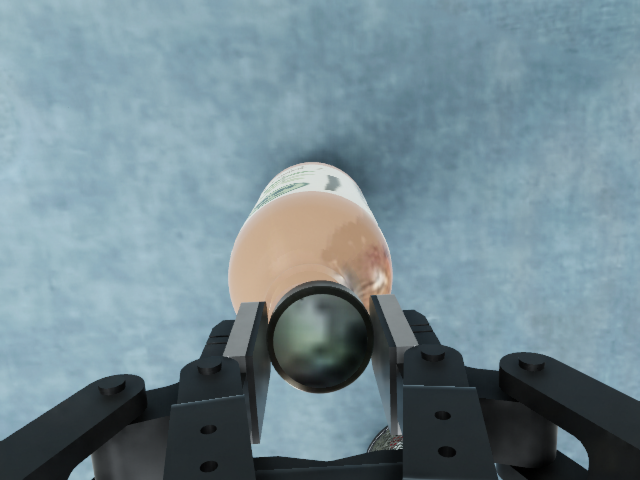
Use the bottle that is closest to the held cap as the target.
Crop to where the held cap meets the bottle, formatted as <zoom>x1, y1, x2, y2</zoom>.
<zoom>210, 200, 420, 410</zoom>
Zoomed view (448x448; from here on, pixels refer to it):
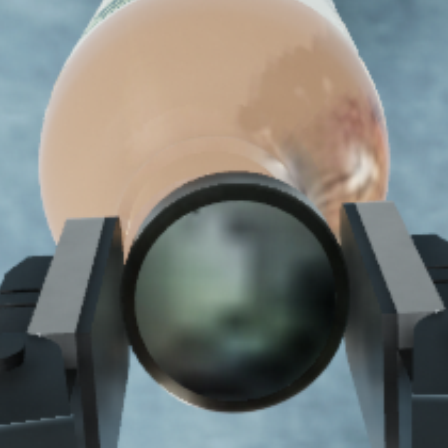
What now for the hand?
Tilt the held cap's tail end 11.0° farther from the camera, pivoting on its leading end. Move the held cap 3.1 mm left and 0.7 mm farther from the camera. Then guide it straight on.
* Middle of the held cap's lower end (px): (234, 276)
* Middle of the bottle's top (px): (212, 259)
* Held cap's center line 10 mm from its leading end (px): (233, 292)
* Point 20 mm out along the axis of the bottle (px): (210, 317)
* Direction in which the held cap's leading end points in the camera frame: [0.01, -0.04, 1.00]
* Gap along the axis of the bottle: 8.0 mm
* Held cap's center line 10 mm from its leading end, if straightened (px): (234, 306)
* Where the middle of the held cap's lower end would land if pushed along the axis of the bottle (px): (233, 255)
